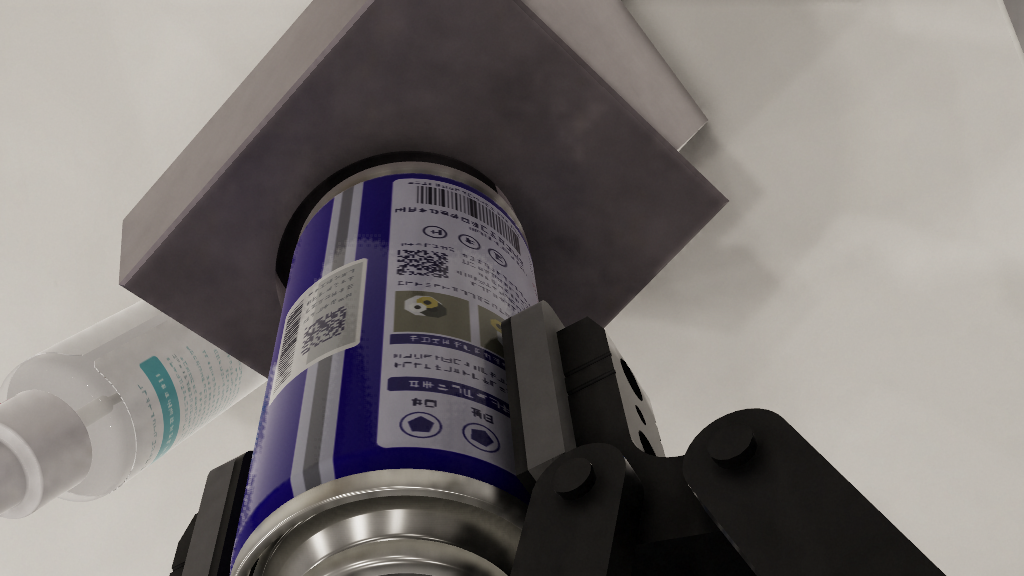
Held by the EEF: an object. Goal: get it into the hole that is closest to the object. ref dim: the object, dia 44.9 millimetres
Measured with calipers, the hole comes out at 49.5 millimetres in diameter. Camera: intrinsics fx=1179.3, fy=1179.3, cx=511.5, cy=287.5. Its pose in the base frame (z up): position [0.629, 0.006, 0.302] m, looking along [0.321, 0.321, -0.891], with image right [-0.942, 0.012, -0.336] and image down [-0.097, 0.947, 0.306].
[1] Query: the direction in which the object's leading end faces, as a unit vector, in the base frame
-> [0.38, -0.21, -0.90]
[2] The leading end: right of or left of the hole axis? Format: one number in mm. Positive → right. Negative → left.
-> 2.1
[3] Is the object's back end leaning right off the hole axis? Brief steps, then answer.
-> Leading end at (413, 266)
50 mm back along its center line: (409, 428)
If it were straight, that would be at (473, 409)
The difference has a component of 66.6 px left
At about 6.54 px/mm, that's 66.6 / 6.54 = 10.2 mm
Its back end leans asin(10.2 / 50) = 12° that way, so its leading end points right
So: no
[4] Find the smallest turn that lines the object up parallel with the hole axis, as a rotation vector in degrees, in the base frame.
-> [2, -11, 3]
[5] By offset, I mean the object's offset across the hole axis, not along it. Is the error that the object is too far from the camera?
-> No
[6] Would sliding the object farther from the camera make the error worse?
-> No
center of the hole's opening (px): (402, 269)
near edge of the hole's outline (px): (358, 160)
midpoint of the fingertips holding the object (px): (409, 446)
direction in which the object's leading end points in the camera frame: [-0.06, -0.51, 0.86]
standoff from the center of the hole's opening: 7.6 mm
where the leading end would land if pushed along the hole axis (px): (406, 249)
